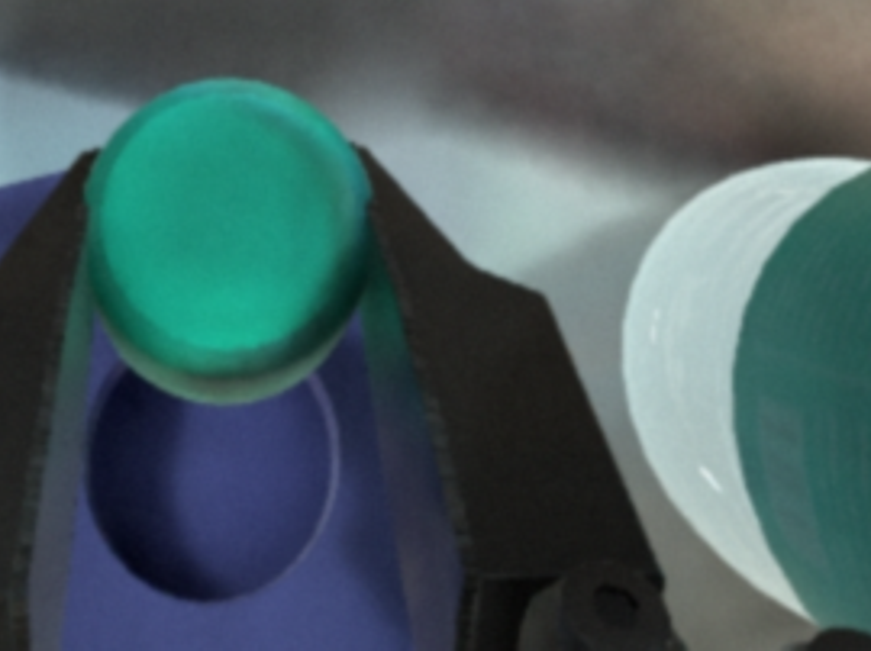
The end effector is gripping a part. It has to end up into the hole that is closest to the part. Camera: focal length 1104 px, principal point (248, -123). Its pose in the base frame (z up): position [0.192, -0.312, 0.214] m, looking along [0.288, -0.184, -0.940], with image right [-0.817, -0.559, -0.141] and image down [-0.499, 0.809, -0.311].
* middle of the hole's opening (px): (211, 449)
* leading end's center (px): (225, 256)
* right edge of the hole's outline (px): (339, 450)
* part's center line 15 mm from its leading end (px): (228, 220)
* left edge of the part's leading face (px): (89, 255)
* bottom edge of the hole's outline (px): (208, 604)
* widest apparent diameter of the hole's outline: 289 px
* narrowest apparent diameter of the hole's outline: 256 px
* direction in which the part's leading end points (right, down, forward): [-0.04, 0.54, 0.84]

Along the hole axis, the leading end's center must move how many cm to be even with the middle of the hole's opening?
Hard to tell when looking along the axis: about 1.40 to 3.10 cm. A look from the side would help.
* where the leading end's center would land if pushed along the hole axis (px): (223, 299)
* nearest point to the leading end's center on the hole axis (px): (211, 429)
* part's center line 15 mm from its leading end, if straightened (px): (226, 221)

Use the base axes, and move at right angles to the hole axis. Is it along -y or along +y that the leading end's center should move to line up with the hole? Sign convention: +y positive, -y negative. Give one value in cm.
+1.46

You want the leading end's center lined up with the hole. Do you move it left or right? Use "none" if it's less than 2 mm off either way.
none

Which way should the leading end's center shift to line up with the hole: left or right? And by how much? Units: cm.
left, 0.13 cm

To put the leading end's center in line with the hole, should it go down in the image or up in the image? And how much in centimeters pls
down, 1.77 cm

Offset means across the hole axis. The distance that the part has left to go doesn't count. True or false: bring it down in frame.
True

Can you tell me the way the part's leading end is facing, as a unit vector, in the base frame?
[0.00, 0.30, -0.95]

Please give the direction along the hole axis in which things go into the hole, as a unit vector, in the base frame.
[0.00, 0.29, -0.96]

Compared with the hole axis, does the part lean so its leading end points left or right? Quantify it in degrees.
left, 0.6°

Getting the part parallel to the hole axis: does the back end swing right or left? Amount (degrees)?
left, 0.6°

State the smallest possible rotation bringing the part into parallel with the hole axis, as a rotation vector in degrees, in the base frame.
[-1, 0, 0]
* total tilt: 0.8°
